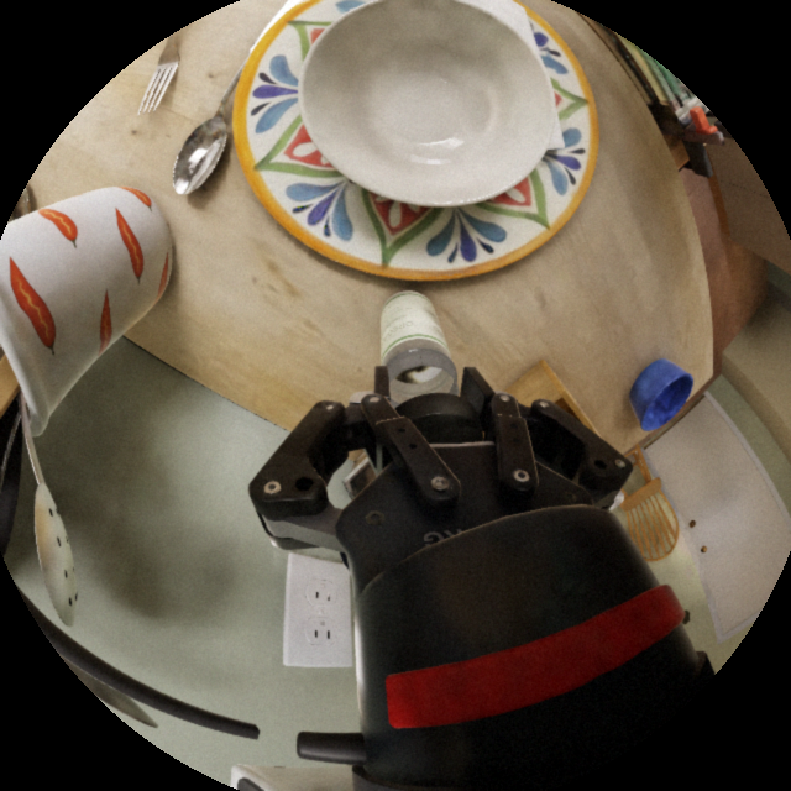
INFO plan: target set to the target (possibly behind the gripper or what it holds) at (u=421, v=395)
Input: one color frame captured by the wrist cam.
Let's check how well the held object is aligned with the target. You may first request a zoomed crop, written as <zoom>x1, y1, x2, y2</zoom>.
<zoom>320, 320, 470, 470</zoom>
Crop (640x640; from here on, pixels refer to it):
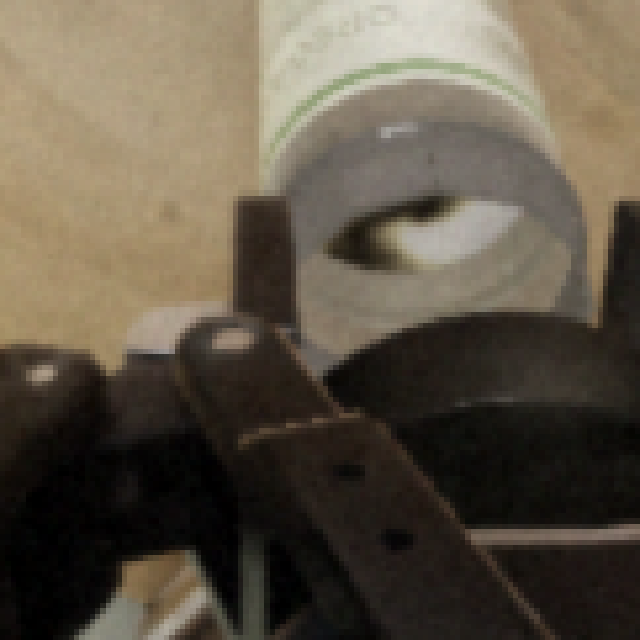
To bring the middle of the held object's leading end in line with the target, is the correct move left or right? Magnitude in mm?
left, 2 mm
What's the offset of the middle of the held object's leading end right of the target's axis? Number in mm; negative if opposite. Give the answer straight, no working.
+2
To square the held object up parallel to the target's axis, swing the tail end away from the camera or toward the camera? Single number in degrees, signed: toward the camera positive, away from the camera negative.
+2
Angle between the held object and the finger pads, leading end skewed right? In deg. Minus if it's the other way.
0
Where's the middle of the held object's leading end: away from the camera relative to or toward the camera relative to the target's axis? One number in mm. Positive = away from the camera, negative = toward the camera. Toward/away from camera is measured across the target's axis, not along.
+5
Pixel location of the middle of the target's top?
[435, 320]
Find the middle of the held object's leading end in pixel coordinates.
[478, 458]
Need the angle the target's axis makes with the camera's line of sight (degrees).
42°
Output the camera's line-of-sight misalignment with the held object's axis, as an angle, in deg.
50°
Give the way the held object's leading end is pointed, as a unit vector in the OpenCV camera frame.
[-0.06, -0.68, 0.73]
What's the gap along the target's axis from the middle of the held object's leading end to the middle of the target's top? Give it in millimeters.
22 mm
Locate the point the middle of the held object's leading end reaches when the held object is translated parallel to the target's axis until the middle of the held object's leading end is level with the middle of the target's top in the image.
[456, 342]
